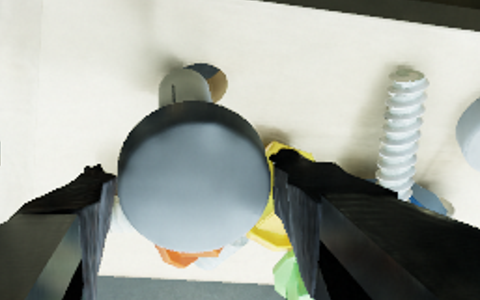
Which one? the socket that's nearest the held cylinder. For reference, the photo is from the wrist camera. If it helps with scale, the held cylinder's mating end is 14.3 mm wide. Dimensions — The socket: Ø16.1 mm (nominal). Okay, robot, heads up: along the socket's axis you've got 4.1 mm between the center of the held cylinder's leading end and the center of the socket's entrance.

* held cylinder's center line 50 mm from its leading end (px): [193, 180]
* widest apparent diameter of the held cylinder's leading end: 51 px
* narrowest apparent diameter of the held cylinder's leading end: 47 px
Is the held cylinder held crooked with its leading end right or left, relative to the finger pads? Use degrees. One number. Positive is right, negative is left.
0
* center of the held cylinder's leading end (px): [183, 92]
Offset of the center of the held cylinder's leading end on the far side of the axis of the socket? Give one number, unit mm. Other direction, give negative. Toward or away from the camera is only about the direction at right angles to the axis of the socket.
-1.9
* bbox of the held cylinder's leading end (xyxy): [157, 68, 209, 115]
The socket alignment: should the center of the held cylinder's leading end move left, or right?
right
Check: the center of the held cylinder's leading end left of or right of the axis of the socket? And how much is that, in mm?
left, 4.5 mm
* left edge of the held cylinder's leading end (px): [158, 95]
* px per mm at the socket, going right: 3.6
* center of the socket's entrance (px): [199, 86]
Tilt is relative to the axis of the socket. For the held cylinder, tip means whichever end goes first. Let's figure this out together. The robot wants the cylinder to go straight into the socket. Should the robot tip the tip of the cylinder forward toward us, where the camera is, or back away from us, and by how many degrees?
Forward toward us, 19 degrees.
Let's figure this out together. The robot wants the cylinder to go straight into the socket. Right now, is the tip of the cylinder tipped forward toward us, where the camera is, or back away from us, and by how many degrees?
Back away from us, 19 degrees.
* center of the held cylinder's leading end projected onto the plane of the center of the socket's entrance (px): [182, 82]
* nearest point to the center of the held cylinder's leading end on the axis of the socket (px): [200, 95]
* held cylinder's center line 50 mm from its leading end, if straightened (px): [197, 236]
